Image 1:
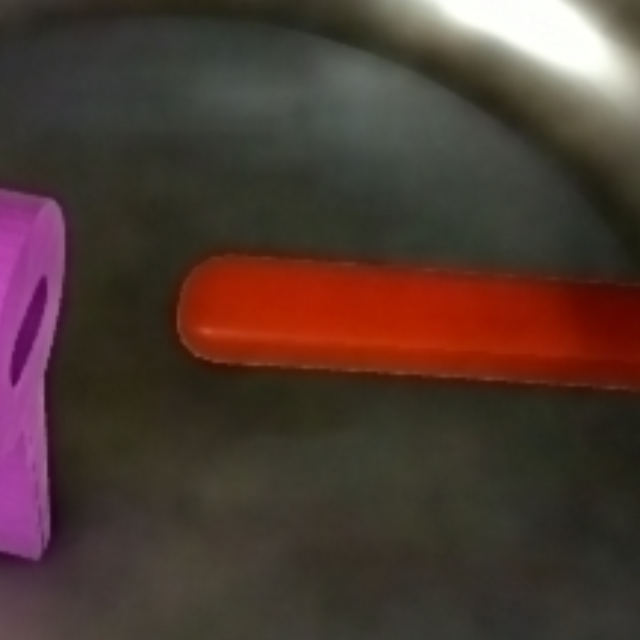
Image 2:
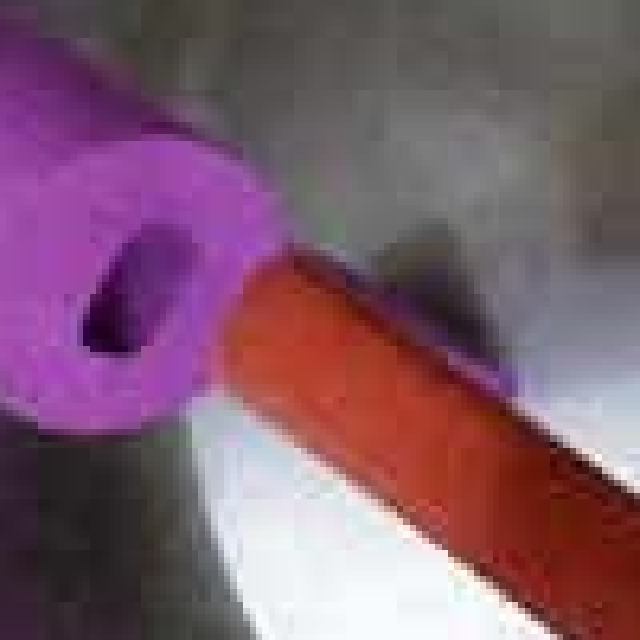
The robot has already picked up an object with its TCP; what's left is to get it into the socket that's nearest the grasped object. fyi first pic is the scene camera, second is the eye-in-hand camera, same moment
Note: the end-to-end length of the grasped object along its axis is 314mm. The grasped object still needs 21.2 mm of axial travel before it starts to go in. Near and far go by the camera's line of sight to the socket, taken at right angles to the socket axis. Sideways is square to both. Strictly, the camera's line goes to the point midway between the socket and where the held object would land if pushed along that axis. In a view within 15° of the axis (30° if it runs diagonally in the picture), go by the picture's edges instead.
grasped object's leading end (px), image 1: (181, 305)
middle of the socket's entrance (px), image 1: (29, 330)
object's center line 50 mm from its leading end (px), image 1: (556, 330)
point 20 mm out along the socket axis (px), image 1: (161, 358)
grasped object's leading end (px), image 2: (247, 310)
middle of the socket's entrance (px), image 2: (141, 289)
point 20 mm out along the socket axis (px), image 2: (245, 366)
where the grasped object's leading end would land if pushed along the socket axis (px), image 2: (134, 229)
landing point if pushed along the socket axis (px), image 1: (40, 275)

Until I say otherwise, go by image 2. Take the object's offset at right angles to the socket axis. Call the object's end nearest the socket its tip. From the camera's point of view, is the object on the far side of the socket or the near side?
The near side

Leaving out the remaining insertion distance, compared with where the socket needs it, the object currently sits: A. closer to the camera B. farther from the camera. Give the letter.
A

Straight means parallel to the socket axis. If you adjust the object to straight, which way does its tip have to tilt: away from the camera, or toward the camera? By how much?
Toward the camera, 10 degrees

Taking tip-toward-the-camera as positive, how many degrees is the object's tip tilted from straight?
-10 degrees

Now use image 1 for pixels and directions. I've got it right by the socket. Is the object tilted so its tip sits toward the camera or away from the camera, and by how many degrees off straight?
Tip away from the camera, 6°
